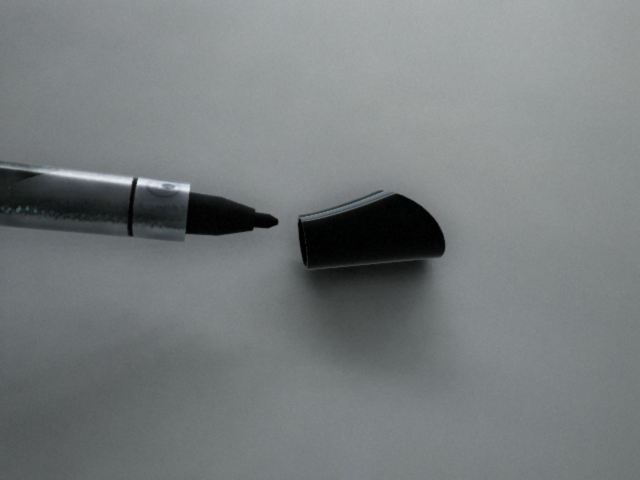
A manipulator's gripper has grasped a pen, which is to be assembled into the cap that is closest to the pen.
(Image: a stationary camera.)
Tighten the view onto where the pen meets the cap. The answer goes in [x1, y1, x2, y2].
[180, 150, 340, 310]
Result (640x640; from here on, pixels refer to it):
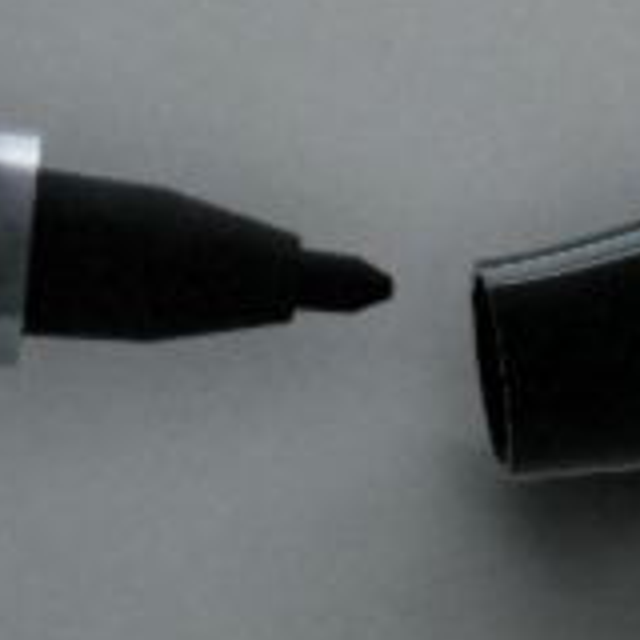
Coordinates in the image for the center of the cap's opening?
(490, 370)
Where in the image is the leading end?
(394, 288)
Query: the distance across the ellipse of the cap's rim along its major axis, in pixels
193 px
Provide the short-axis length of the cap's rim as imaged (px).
22 px
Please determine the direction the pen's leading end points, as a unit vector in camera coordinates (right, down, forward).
[0.96, 0.09, 0.27]
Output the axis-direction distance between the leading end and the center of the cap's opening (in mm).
6 mm
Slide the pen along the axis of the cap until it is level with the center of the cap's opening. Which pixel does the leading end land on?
(485, 277)
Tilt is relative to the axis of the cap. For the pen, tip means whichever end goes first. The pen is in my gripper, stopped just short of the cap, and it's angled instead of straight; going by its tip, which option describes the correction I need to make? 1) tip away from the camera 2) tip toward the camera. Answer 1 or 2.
2
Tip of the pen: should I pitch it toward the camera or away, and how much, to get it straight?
Toward, 7°
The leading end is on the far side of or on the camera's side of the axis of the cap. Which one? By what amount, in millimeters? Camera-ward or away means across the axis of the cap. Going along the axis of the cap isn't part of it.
Can't tell exactly from this view: probably between 8 mm to the camera's side and 3 mm to the far side. A closer look or another angle would help.
